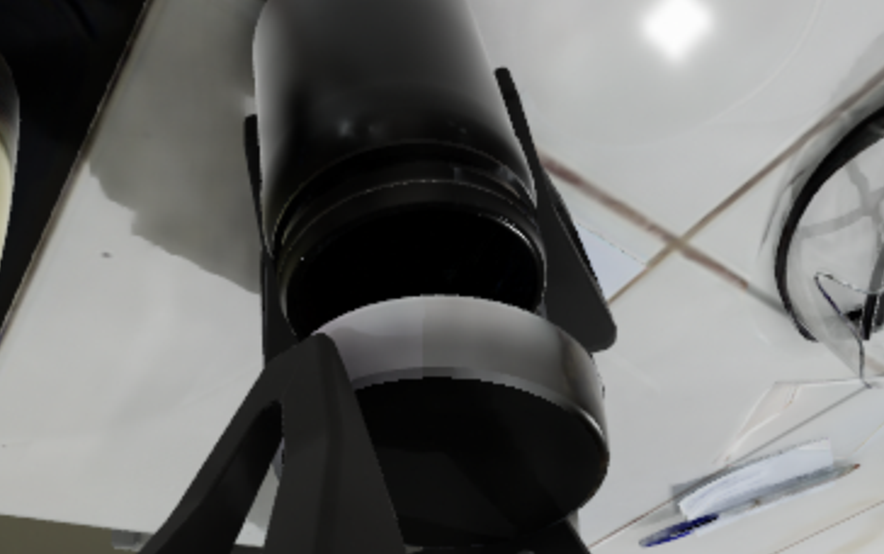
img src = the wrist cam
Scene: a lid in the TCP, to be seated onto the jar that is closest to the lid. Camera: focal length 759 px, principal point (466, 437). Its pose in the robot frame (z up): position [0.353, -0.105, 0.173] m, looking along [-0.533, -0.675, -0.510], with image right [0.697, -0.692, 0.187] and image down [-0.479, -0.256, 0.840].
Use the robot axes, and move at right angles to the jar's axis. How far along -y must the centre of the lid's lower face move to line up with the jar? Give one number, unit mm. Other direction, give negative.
-2.2

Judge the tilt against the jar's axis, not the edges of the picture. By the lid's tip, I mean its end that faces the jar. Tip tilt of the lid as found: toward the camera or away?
As found, the tip is tilted 5° away from the camera.

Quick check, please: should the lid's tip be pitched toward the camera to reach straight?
Yes

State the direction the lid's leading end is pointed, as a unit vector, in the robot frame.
[0.08, -0.17, -0.98]

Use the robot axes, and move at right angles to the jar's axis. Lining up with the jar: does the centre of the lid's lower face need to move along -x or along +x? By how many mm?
+x, 1.4 mm

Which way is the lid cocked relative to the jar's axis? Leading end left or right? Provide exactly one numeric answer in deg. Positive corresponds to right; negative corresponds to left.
+10

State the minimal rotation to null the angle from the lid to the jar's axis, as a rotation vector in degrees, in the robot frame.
[10, 5, 0]

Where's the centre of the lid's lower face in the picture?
(442, 407)

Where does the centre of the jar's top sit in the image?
(419, 304)

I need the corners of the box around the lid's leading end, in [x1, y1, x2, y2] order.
[281, 293, 601, 488]

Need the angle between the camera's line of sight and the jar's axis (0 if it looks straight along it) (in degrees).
49°

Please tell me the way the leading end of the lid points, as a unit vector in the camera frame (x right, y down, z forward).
[-0.01, -0.82, 0.57]

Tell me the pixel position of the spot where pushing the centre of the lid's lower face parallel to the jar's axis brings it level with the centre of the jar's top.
(422, 311)

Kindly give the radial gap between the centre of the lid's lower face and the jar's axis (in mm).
2.6 mm
